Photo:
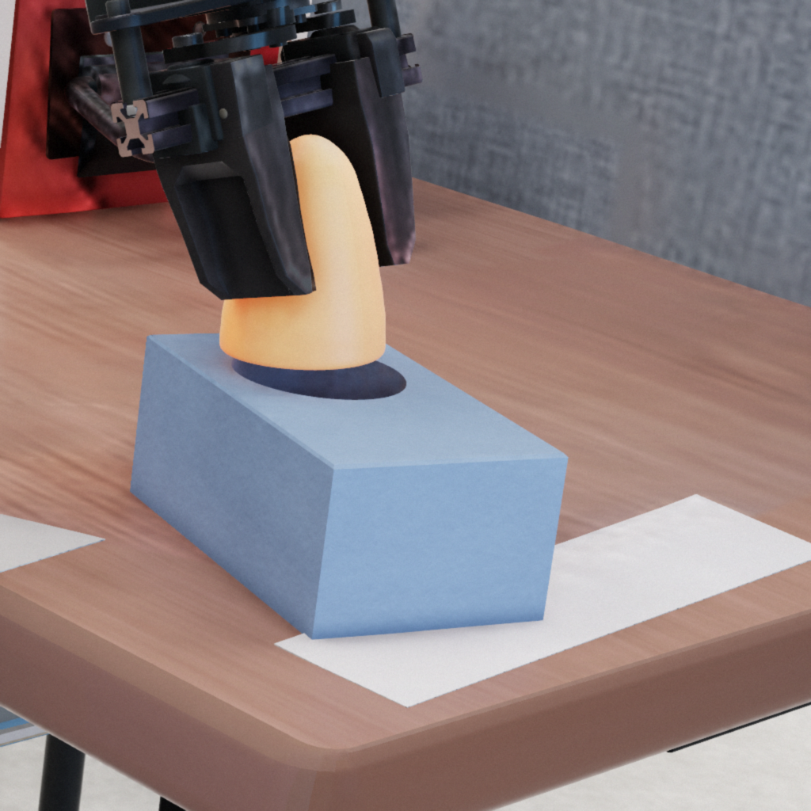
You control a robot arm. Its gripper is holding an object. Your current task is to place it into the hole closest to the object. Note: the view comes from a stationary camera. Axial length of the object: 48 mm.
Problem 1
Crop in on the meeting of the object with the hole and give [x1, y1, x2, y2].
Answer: [140, 60, 550, 470]
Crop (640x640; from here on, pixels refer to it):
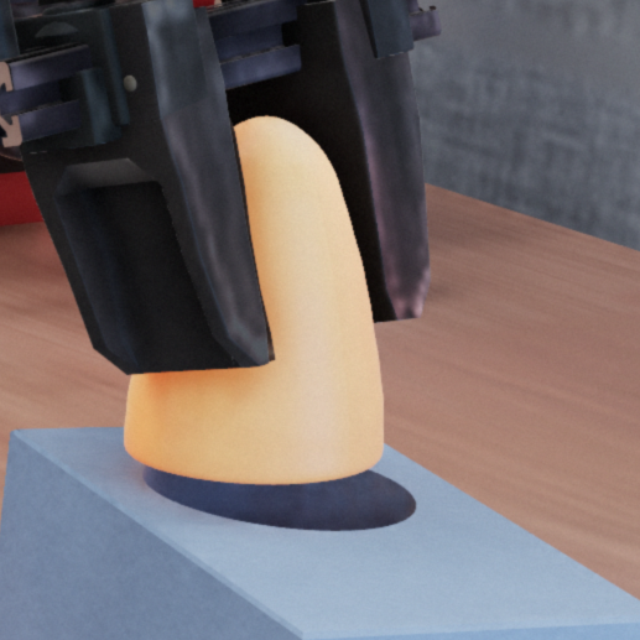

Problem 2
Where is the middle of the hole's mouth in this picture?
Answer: [279, 488]

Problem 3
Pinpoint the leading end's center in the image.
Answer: [253, 452]

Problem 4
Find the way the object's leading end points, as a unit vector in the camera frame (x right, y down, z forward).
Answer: [-0.04, 0.96, 0.29]

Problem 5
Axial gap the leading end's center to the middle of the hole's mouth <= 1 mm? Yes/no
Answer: no

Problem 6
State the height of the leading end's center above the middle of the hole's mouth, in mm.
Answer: 4.7 mm

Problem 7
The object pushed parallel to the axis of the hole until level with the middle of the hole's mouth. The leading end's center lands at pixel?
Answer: [249, 484]

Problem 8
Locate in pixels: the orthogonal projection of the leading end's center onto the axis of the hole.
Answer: [283, 456]

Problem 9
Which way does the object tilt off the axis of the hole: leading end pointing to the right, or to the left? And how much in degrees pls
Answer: right, 5°

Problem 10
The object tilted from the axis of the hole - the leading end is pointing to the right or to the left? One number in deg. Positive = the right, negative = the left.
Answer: 5

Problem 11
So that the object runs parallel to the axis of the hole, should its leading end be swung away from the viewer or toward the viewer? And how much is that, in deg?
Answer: 0°

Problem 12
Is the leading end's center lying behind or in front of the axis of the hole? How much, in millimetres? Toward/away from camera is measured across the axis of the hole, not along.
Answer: 0.0 mm

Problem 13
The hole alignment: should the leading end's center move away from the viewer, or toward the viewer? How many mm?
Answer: 0.0 mm

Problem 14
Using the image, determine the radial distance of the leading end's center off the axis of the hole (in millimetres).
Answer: 4.3 mm
